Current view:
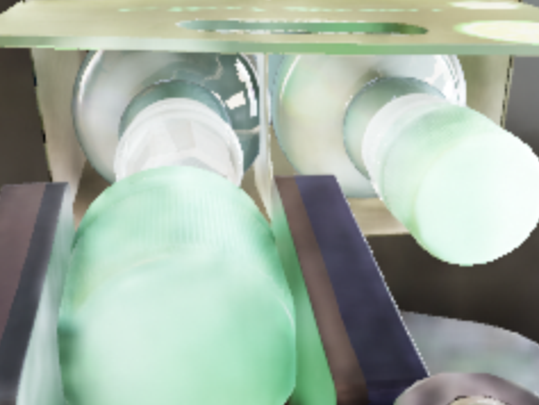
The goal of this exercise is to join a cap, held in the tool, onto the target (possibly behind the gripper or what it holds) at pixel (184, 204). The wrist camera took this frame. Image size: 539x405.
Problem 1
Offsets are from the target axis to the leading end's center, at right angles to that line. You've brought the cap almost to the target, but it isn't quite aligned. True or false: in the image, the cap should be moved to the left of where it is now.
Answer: False
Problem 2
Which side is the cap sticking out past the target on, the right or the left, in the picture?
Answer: left
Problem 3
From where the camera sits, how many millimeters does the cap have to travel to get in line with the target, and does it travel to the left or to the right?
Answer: 2.4 mm, to the right
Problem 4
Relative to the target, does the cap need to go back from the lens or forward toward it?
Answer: Back from the lens, 6.7 mm.
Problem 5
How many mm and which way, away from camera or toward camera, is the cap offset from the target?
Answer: 6.7 mm toward the camera.
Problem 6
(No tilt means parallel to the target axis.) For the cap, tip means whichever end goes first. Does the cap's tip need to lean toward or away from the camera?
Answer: It needs to lean away from the camera.
